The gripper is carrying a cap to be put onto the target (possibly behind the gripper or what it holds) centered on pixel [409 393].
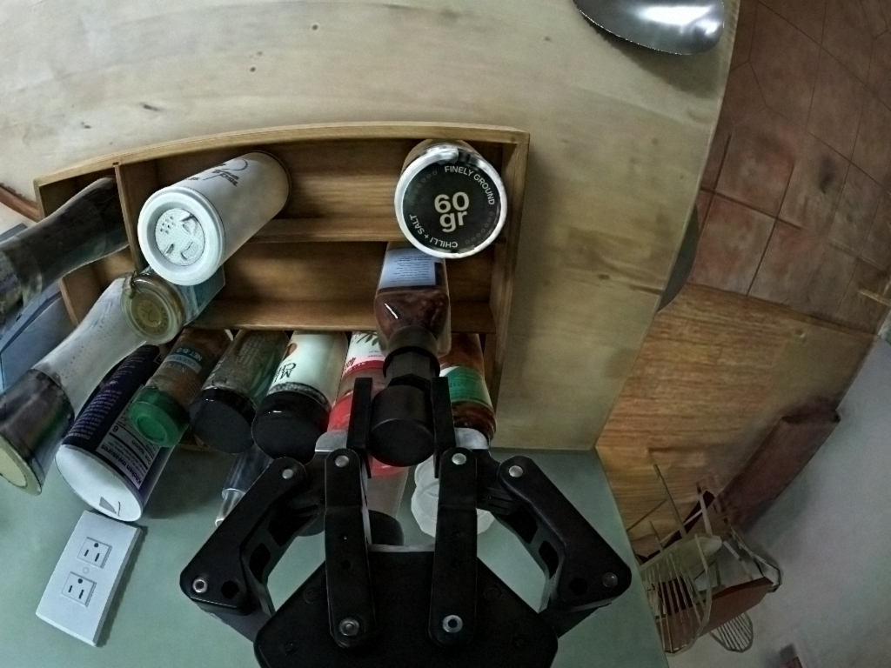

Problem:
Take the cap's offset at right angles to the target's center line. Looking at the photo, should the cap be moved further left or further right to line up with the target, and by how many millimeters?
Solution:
Further right, 3.0 mm

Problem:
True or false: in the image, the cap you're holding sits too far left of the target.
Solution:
True

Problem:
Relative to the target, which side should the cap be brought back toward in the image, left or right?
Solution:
Right

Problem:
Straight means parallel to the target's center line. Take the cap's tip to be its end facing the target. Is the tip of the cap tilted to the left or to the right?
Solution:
The tip is tilted to the left.

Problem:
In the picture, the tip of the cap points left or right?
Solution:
left

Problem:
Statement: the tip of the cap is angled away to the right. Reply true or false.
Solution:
false

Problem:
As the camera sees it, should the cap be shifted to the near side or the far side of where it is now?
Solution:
the near side

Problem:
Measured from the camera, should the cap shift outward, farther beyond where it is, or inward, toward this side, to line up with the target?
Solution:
Inward

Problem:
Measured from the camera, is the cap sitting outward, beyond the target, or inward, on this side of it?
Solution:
Outward
